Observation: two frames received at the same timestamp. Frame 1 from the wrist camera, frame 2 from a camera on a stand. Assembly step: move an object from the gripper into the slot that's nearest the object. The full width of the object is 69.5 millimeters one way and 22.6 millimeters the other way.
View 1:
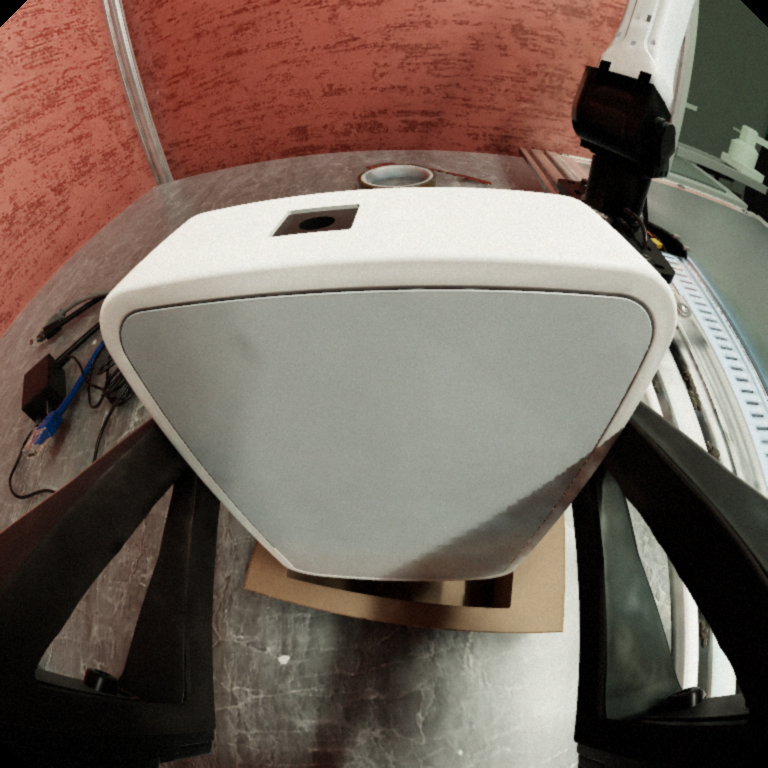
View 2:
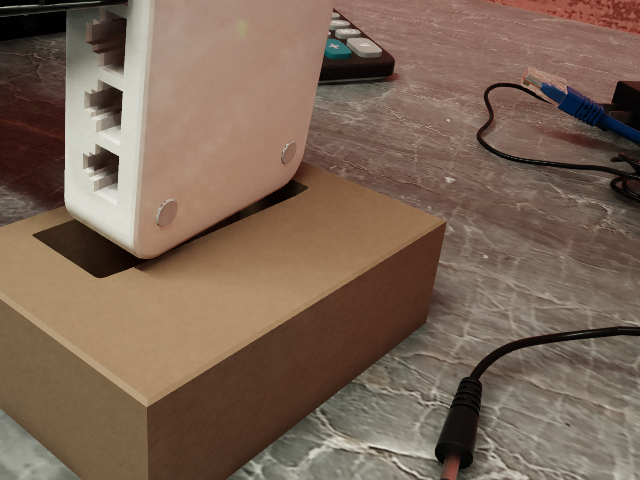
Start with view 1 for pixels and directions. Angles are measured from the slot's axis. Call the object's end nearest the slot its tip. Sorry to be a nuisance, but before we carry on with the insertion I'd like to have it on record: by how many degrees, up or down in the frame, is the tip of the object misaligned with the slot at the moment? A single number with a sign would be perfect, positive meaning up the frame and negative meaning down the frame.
-6°
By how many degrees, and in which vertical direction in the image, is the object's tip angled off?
6° down
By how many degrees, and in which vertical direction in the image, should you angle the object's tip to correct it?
6° up
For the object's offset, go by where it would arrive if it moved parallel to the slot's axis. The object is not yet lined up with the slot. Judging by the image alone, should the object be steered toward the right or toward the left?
Toward the right
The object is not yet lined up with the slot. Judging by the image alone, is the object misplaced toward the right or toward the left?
Toward the left
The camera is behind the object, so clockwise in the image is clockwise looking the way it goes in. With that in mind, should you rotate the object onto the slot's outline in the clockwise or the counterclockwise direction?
Rotate it in the clockwise direction.
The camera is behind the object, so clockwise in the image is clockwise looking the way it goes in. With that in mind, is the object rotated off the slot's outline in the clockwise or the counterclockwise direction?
It's rotated off in the counterclockwise direction.
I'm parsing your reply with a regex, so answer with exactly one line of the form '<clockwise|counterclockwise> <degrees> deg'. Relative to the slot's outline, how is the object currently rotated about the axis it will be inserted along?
counterclockwise 7 deg
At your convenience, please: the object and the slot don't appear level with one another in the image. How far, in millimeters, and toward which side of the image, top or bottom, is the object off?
Toward the top, 2.6 mm
